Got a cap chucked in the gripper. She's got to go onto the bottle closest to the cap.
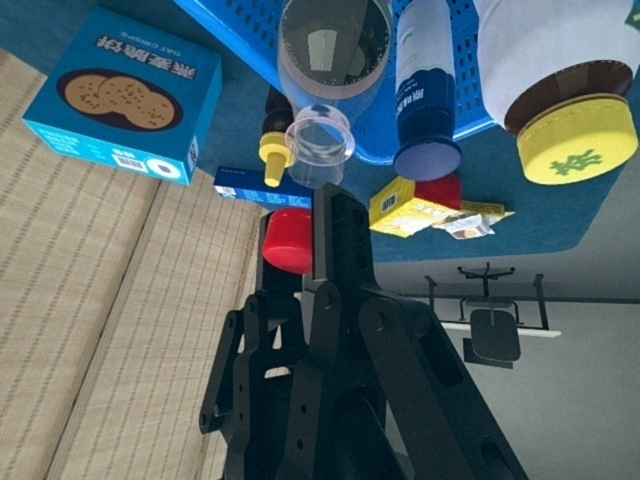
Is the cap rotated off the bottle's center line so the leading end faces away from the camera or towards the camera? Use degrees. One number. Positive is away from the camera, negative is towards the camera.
8
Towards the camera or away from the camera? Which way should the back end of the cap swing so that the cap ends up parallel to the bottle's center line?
away
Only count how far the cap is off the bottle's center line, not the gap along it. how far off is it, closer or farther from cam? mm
farther, 6.3 mm
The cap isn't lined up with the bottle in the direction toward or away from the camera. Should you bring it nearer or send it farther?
Nearer
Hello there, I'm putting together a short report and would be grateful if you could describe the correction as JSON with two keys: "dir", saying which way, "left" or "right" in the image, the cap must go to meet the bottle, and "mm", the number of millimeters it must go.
{"dir": "right", "mm": 1.4}
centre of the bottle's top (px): [315, 174]
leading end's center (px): [304, 227]
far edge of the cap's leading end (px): [301, 242]
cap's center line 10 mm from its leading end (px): [299, 247]
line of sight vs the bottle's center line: 57°
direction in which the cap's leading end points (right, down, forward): [0.16, -0.87, 0.47]
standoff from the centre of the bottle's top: 23.8 mm
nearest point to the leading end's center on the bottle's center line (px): [308, 222]
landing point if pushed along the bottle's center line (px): [311, 181]
